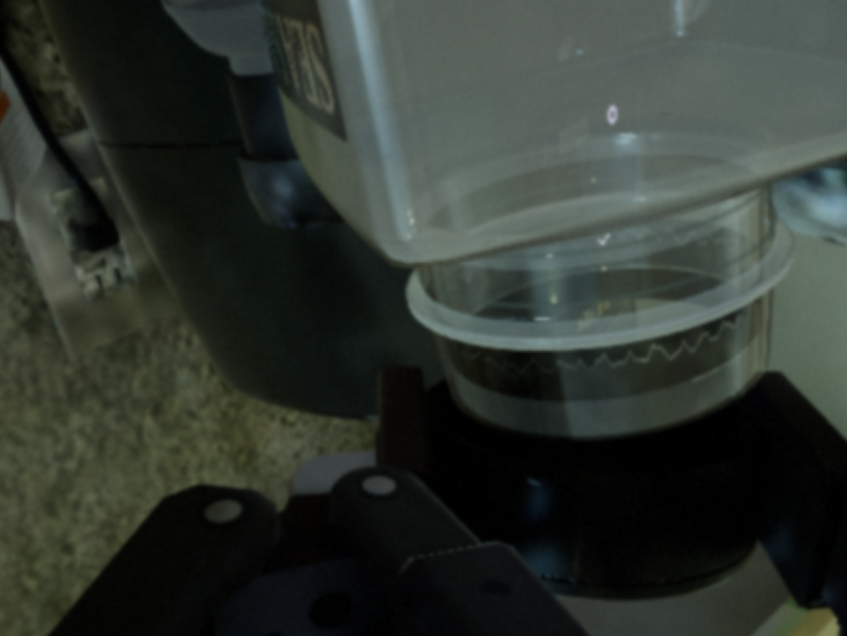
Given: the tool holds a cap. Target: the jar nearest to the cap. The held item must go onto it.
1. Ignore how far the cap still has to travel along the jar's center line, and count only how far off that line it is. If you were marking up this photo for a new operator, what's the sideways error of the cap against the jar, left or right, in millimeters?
Left, 2.8 mm
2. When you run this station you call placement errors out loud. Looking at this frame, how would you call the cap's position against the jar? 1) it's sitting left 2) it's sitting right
1
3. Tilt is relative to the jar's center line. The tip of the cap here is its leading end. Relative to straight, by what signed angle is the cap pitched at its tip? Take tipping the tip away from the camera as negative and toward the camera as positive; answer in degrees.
-10°
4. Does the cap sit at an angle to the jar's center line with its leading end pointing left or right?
Right
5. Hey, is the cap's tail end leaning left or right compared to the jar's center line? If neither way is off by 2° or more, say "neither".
Left
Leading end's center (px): (590,409)
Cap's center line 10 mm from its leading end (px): (585,467)
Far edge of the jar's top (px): (594,298)
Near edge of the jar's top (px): (614,439)
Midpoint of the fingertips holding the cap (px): (576,412)
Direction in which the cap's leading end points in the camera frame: [0.02, -0.95, -0.32]
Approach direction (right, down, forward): [-0.20, -0.87, -0.45]
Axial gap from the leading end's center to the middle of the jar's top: 8.1 mm
